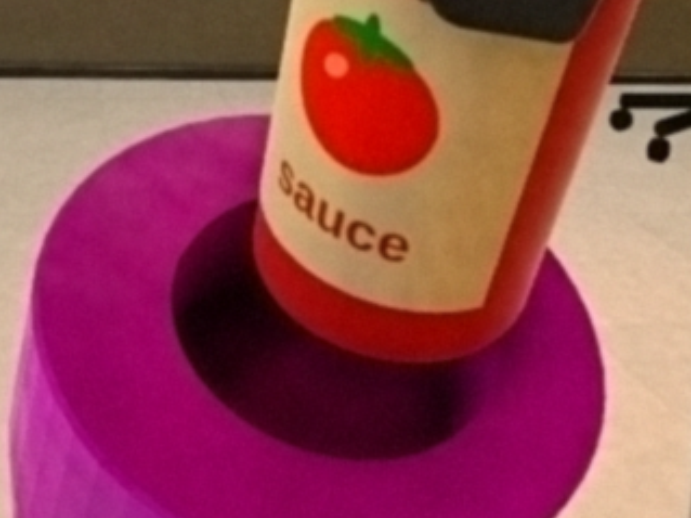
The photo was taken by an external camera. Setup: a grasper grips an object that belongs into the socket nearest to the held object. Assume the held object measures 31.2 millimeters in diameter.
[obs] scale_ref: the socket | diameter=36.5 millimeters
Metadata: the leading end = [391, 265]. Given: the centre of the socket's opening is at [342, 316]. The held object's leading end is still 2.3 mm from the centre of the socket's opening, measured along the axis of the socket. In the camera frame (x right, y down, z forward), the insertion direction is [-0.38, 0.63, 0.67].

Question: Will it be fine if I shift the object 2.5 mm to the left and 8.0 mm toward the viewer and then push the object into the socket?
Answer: No. Tilt the object's back end 7 degrees to the right and 3 degrees toward the viewer, pivoting on its leading end. Then make that move, and push it straight in.
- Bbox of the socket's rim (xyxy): [172, 192, 499, 460]
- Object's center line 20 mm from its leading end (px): [429, 127]
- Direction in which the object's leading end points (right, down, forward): [-0.28, 0.71, 0.65]
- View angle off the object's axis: 47 degrees
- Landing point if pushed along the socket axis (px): [385, 278]
